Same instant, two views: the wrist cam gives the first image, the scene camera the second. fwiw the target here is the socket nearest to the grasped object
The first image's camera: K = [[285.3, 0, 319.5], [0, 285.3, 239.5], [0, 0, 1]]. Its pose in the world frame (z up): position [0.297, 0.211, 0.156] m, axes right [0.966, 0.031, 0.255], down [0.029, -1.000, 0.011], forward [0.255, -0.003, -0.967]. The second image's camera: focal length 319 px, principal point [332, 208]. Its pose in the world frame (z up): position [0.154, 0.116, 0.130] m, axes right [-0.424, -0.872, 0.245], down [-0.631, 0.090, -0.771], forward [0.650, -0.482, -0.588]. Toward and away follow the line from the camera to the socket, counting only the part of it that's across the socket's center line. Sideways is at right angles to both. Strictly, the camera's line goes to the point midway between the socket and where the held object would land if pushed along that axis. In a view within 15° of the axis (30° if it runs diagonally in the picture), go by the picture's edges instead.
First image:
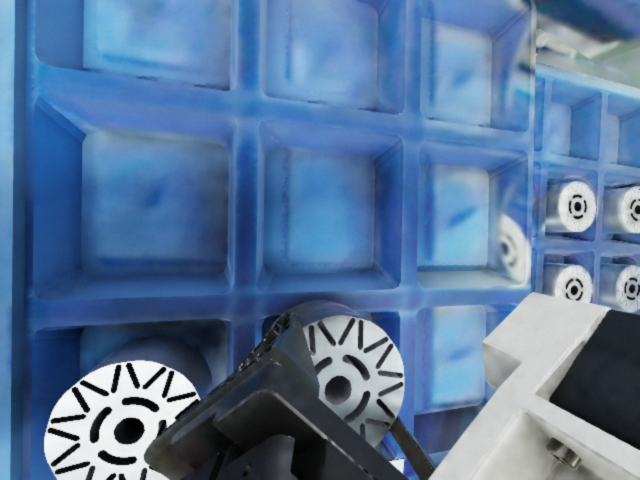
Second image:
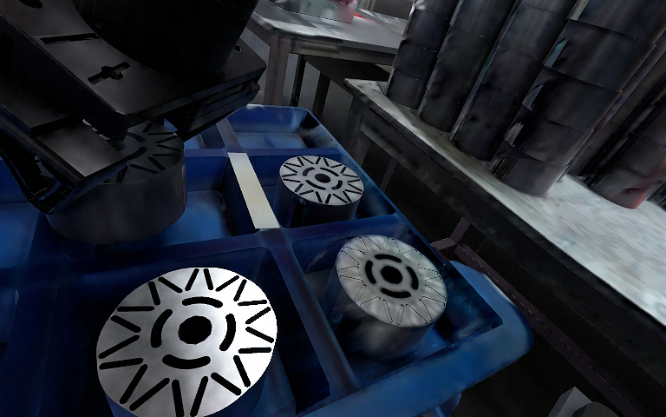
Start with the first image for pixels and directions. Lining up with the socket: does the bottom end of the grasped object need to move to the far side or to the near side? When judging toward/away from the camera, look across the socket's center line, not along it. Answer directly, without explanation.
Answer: Far side
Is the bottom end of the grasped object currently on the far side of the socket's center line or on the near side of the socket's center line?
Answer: Near side
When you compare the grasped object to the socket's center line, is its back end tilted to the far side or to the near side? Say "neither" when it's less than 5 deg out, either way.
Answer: neither
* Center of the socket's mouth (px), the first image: [331, 392]
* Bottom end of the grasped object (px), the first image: [318, 358]
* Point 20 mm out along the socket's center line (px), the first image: [341, 410]
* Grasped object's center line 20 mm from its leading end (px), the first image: [326, 372]
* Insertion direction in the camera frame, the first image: [-0.26, -0.01, 0.97]
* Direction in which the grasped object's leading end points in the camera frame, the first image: [-0.25, 0.01, 0.97]
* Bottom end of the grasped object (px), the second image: [122, 202]
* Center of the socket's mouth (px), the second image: [166, 194]
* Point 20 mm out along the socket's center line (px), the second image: [164, 170]
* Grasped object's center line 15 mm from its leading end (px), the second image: [118, 182]
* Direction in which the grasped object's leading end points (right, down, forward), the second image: [-0.23, 0.77, 0.60]
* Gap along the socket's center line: 5 mm
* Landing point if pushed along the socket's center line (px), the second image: [123, 207]
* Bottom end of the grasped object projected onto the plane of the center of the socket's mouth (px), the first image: [316, 355]
